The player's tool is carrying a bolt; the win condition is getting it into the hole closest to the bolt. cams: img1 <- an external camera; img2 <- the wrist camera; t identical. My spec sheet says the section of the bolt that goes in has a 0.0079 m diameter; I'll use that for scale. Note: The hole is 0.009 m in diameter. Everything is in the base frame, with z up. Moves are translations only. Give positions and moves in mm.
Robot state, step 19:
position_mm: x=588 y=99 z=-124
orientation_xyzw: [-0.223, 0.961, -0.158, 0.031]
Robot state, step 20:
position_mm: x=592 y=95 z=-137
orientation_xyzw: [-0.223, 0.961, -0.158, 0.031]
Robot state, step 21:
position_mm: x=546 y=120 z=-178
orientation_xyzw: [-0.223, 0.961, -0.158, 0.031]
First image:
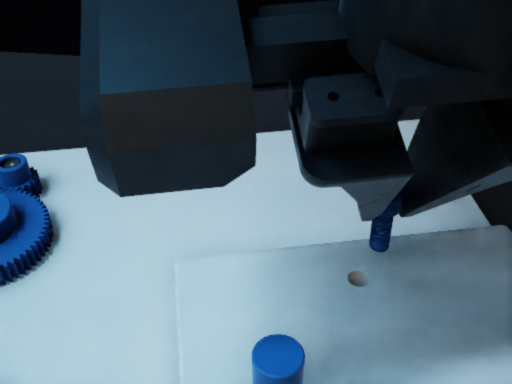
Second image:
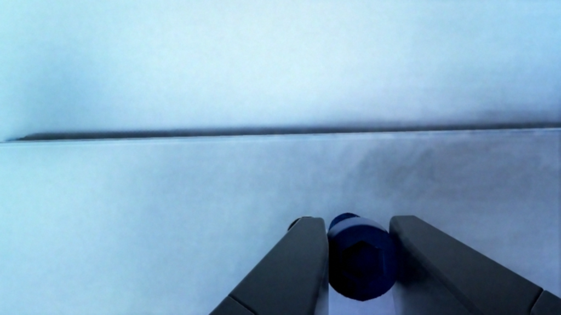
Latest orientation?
[-0.223, 0.961, -0.158, 0.031]
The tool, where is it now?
x=546 y=120 z=-178
